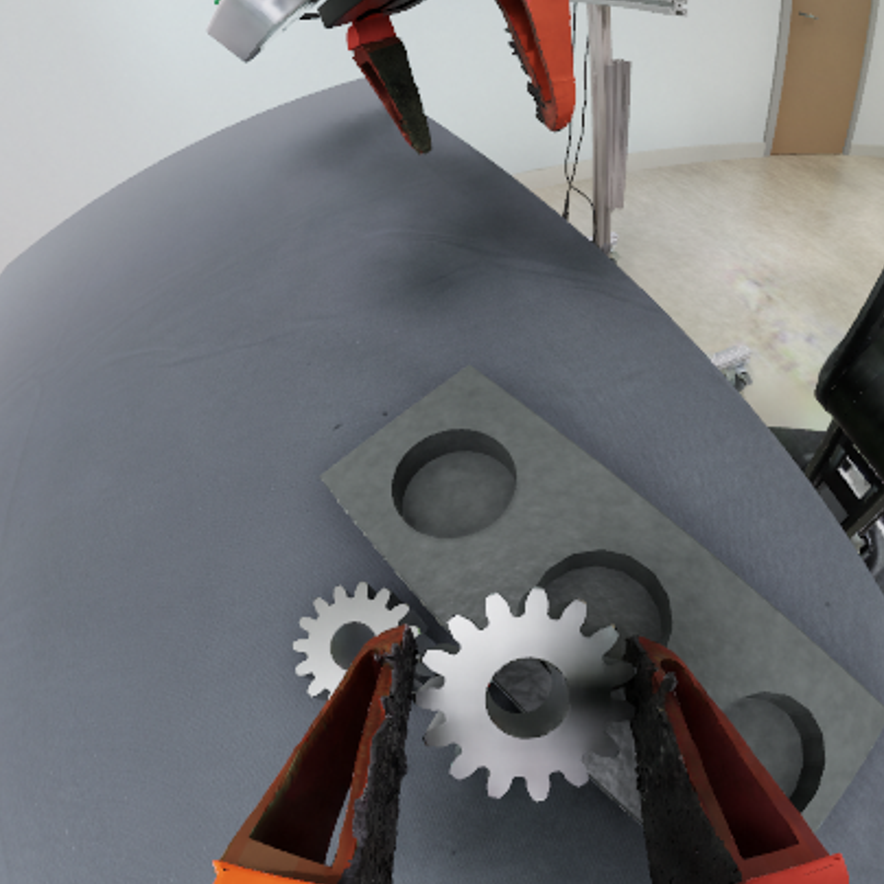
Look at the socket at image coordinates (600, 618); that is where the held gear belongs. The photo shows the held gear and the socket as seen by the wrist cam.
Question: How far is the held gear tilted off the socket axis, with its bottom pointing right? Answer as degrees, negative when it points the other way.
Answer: -6

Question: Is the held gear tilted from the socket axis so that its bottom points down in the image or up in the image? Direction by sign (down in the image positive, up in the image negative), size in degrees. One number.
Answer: -14

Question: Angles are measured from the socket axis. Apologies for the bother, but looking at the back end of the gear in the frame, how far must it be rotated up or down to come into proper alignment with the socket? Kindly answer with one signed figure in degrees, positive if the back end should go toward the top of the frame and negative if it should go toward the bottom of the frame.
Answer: +14°

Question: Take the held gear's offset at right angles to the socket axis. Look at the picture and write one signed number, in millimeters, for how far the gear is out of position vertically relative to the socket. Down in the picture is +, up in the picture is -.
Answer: +21.5 mm

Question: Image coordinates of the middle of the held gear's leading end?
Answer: (519, 682)

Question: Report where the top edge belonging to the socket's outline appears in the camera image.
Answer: (593, 549)

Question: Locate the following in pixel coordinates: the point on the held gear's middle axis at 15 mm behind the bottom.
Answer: (524, 691)

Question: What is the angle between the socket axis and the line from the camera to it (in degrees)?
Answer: 16

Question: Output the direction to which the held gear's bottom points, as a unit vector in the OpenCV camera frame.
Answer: [0.02, 0.32, 0.95]

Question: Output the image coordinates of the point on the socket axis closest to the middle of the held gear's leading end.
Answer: (611, 590)

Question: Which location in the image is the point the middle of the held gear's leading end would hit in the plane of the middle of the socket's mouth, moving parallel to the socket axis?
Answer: (524, 693)

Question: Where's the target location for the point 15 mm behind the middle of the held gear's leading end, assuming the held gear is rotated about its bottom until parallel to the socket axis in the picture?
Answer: (516, 673)
